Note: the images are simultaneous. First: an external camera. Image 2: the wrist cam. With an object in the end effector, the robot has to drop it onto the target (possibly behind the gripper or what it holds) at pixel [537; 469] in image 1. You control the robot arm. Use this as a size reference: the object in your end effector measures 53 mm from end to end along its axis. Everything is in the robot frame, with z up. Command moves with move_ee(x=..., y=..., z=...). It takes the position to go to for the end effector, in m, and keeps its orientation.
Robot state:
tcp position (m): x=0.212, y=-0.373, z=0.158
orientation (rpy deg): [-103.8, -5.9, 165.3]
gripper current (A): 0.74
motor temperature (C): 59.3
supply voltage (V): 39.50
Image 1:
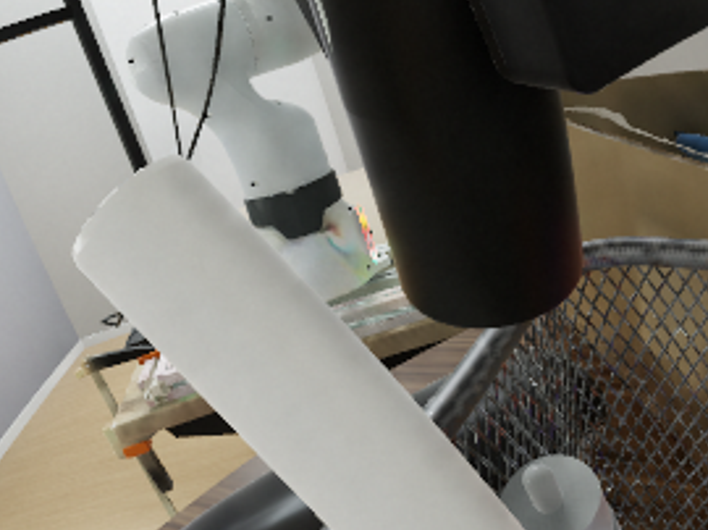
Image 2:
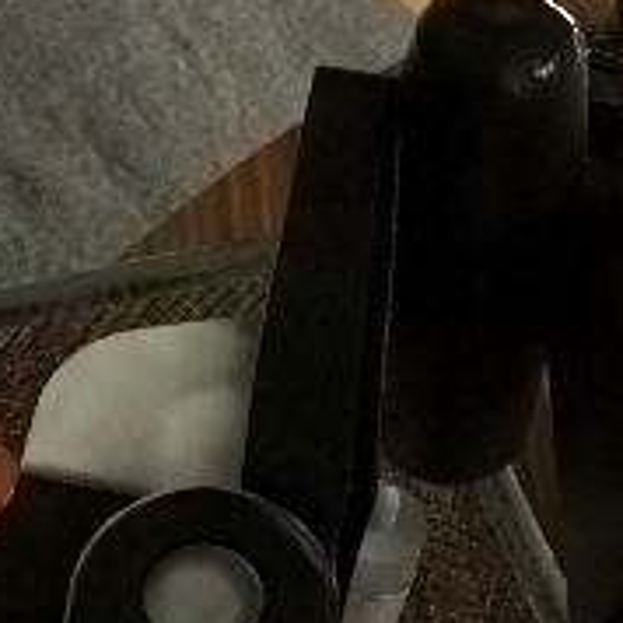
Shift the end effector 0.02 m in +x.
move_ee(x=0.232, y=-0.373, z=0.158)
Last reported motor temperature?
59.3 C
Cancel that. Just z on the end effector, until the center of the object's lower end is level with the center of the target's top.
move_ee(x=0.212, y=-0.373, z=0.130)
